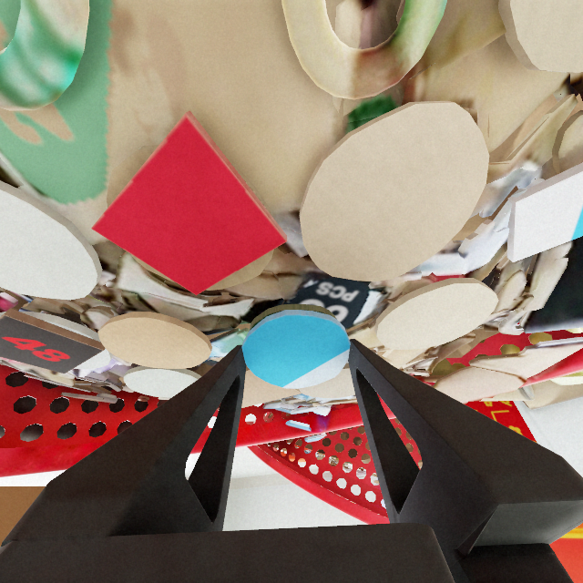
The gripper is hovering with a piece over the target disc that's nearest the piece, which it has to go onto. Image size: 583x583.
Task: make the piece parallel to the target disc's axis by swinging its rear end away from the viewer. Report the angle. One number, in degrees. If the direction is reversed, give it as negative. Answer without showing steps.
15

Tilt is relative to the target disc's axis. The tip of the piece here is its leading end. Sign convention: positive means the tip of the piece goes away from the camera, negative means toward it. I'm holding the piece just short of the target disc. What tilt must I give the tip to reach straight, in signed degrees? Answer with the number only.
-15
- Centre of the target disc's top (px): (295, 338)
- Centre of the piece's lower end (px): (296, 350)
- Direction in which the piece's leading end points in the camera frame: [-0.03, -0.52, 0.85]
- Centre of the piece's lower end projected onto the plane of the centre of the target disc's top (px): (295, 337)
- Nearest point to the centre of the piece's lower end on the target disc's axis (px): (296, 351)
